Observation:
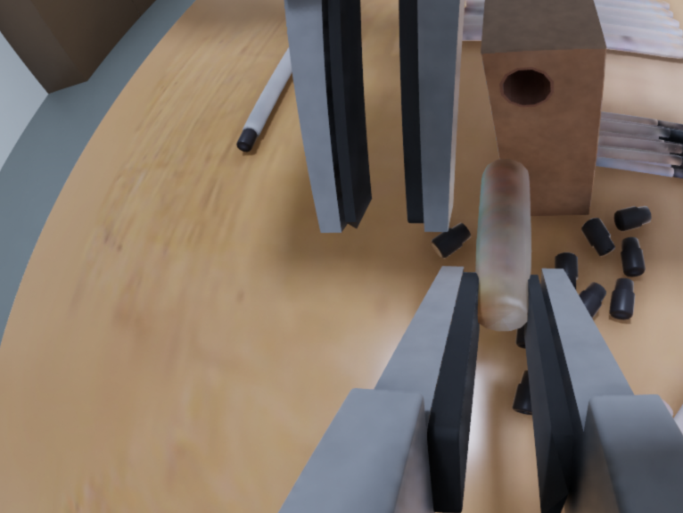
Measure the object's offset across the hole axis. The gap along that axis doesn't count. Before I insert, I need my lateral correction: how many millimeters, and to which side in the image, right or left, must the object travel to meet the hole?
5.2 mm, right
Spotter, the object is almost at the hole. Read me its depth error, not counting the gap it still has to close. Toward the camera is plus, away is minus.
-3.5 mm
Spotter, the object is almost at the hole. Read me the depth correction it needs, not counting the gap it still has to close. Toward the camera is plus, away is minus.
+3.5 mm
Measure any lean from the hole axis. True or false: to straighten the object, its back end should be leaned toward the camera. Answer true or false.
false
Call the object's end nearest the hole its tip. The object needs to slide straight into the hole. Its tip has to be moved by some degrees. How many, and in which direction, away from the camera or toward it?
12 degrees, toward the camera.
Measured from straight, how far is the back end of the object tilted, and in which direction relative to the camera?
12°, toward the camera
